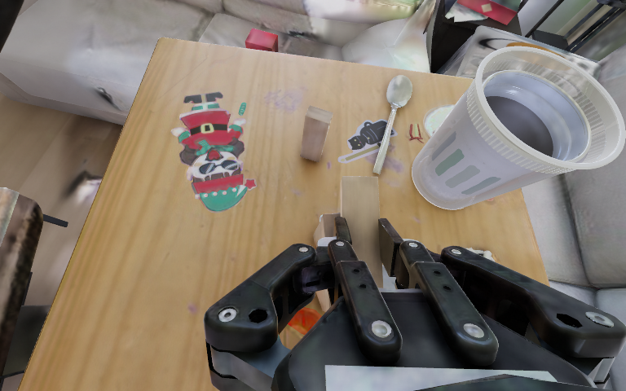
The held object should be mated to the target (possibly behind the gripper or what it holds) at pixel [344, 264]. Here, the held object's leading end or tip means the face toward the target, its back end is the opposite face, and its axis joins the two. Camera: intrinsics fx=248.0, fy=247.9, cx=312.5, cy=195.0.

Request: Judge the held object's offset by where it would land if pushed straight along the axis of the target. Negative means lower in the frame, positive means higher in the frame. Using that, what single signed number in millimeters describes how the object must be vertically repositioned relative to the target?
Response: -20.8 mm
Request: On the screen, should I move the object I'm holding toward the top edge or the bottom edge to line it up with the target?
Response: bottom
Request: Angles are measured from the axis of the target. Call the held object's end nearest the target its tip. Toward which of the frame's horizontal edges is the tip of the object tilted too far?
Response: Toward the top edge
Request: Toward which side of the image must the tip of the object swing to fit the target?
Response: Left
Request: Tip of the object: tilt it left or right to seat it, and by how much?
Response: Left by 7°
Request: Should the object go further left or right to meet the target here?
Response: left
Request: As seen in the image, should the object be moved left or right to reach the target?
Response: Left
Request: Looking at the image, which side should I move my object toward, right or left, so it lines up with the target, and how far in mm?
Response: Left, 9.3 mm
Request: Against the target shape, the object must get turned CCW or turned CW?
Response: CCW
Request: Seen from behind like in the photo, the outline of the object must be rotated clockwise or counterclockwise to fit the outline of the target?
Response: counterclockwise
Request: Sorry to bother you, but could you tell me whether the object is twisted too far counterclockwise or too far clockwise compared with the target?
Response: Clockwise
